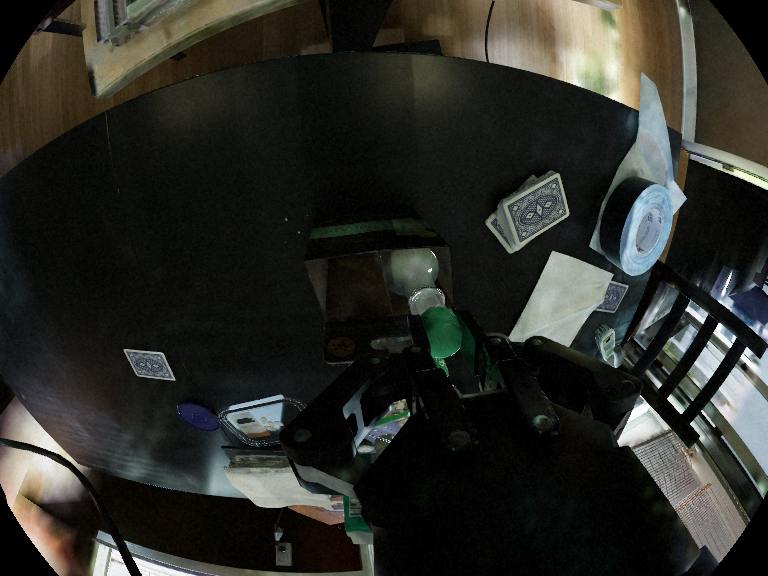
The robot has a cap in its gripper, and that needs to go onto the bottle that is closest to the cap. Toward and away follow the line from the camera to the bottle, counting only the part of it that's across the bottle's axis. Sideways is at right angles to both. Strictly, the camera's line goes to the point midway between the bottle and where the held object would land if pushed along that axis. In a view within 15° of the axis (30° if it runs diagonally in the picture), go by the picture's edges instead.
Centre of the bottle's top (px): (433, 317)
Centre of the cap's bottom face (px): (437, 324)
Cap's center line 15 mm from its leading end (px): (441, 338)
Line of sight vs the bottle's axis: 40 degrees
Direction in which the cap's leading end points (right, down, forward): [-0.03, -0.43, 0.90]
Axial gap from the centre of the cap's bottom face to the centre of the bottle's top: 13 mm
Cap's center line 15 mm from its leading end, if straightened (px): (444, 340)
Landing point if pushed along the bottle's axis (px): (431, 312)
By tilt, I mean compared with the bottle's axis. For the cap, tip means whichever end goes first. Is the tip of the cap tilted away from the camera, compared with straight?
Yes
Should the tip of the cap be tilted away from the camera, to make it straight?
No
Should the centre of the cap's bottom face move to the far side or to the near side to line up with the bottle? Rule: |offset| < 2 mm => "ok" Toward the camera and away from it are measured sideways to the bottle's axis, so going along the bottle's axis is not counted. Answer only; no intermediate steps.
Far side
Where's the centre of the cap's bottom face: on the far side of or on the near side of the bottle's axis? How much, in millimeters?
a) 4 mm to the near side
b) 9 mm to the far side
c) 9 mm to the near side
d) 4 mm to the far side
a
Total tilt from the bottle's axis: 8 degrees
